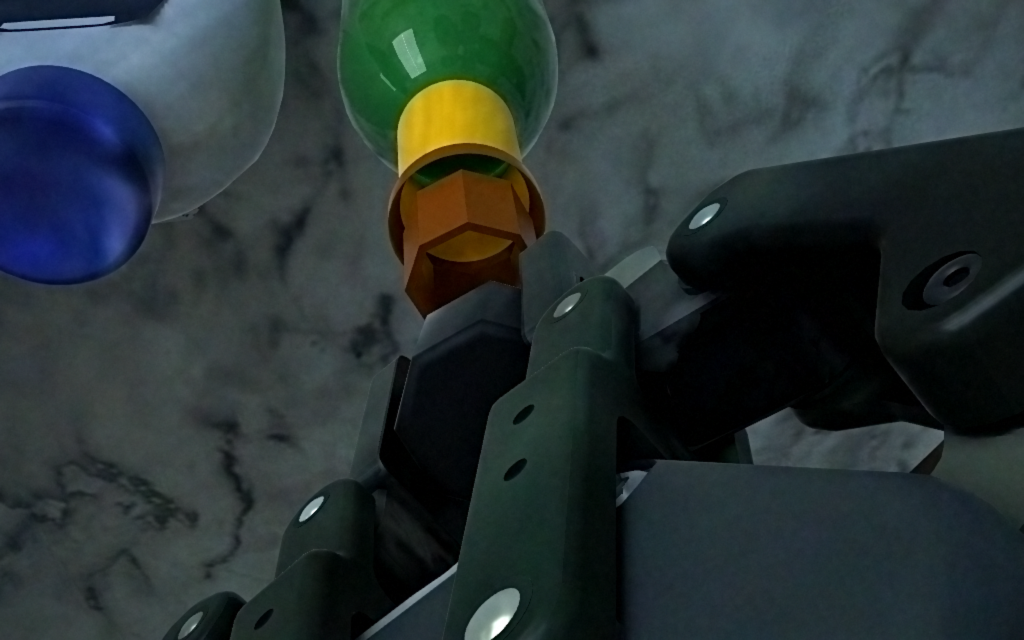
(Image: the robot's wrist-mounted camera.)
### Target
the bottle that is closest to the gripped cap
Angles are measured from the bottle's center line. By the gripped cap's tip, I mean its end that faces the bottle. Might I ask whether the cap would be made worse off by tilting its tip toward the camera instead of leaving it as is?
No

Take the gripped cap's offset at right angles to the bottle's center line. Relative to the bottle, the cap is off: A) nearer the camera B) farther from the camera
B

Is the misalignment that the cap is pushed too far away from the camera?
Yes

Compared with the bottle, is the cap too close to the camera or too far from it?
Too far

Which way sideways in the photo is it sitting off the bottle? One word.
right

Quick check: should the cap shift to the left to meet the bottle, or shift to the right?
It should shift to the left.

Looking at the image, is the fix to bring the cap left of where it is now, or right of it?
The fix is to bring it left.

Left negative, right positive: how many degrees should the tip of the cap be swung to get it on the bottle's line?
-6°

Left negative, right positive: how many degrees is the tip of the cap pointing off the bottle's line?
6°

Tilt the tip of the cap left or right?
Left
